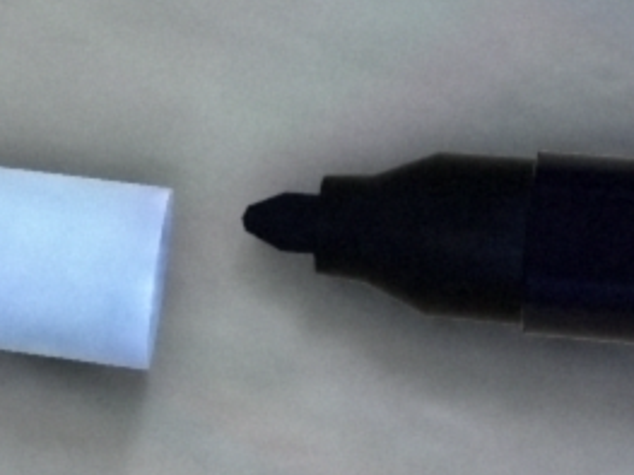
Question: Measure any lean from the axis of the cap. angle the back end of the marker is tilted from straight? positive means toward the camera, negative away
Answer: +4.7°

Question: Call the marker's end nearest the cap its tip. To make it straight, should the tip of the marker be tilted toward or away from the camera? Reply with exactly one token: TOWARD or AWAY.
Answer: TOWARD

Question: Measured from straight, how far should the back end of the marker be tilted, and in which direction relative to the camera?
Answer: 4.7°, away from the camera

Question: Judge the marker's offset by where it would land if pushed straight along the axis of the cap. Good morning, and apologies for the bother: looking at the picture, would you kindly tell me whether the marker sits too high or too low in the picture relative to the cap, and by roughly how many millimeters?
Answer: Too high, by 5.7 mm

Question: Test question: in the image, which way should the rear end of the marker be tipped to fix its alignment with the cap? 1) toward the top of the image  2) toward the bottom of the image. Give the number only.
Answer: 2

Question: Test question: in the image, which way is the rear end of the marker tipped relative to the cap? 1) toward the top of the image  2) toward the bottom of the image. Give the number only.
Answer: 1
